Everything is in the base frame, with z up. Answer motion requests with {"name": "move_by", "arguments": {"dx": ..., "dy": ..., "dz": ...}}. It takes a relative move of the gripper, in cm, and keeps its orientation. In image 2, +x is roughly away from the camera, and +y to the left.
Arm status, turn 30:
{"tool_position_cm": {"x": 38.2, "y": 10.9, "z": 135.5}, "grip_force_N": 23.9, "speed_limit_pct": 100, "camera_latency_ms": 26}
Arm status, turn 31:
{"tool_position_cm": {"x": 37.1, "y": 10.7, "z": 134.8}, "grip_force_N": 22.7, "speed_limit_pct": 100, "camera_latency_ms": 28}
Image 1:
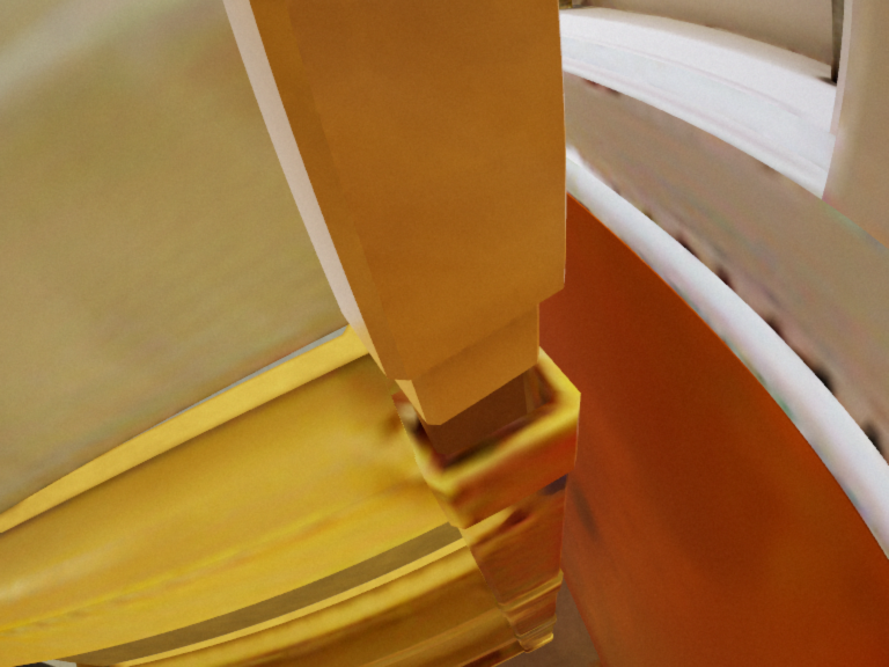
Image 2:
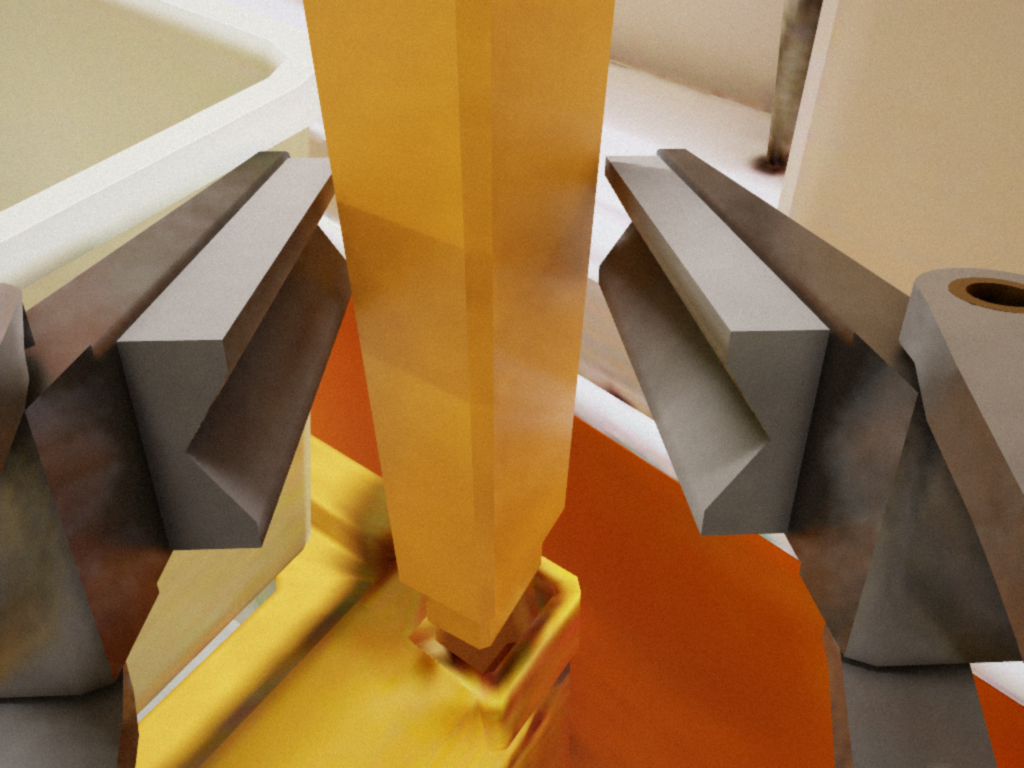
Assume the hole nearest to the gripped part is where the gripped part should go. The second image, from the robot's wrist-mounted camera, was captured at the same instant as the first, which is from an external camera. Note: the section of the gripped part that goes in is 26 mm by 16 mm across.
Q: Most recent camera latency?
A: 28 ms
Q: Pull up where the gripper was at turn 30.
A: {"x": 38.2, "y": 10.9, "z": 135.5}
